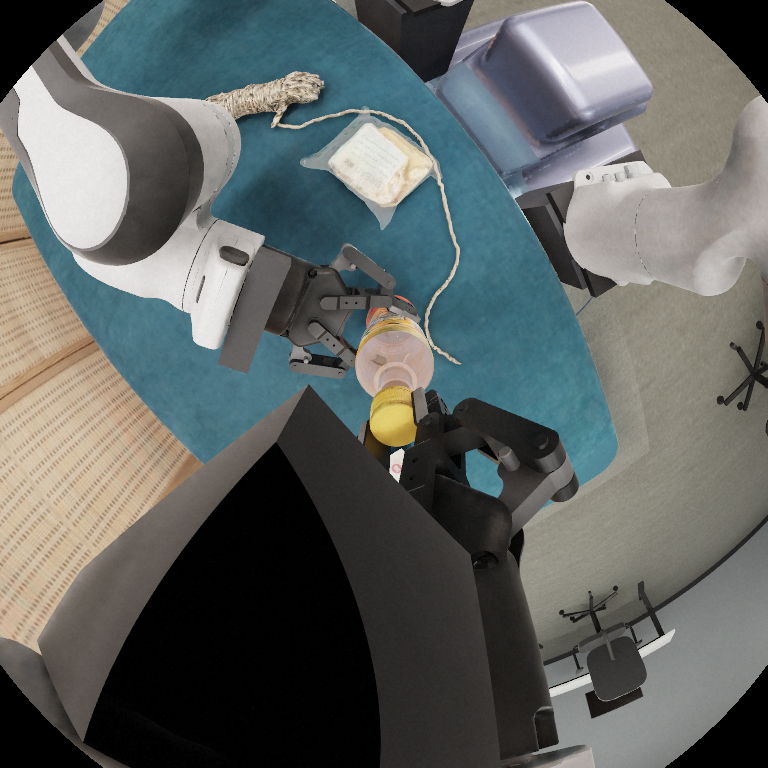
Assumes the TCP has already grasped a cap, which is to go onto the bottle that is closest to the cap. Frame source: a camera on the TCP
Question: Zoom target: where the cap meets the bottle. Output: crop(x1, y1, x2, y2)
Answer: crop(350, 360, 470, 480)
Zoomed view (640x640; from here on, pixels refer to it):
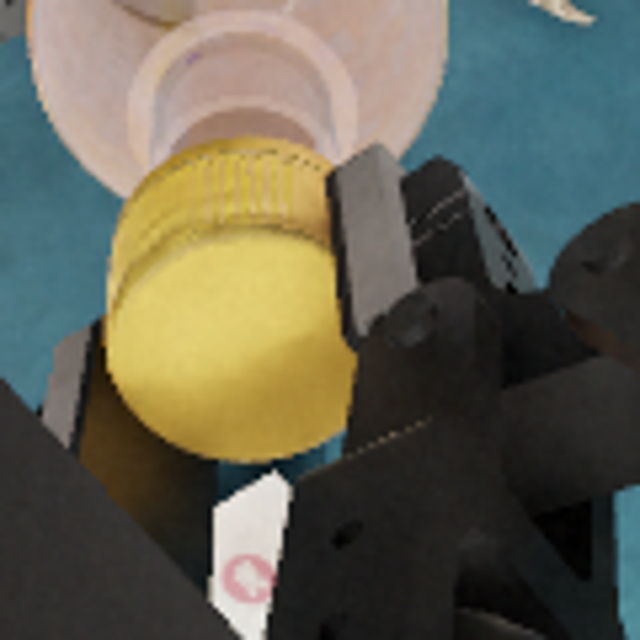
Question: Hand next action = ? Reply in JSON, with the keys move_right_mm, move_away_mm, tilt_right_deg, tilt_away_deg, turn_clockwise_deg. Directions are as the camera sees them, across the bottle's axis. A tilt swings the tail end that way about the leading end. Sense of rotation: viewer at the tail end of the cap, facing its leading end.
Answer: {"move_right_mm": 0.1, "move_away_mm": 5.7, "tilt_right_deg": 0, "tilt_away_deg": 1, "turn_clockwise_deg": 0}
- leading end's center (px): x=246, y=258
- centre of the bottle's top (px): x=245, y=184
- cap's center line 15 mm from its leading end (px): x=247, y=325
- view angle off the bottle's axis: 27°
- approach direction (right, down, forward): [0.02, -0.43, 0.90]
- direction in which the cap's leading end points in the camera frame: [0.03, -0.41, 0.91]
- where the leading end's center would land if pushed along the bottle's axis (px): x=243, y=144
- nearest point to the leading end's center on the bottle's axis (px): x=248, y=300
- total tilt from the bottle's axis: 1°
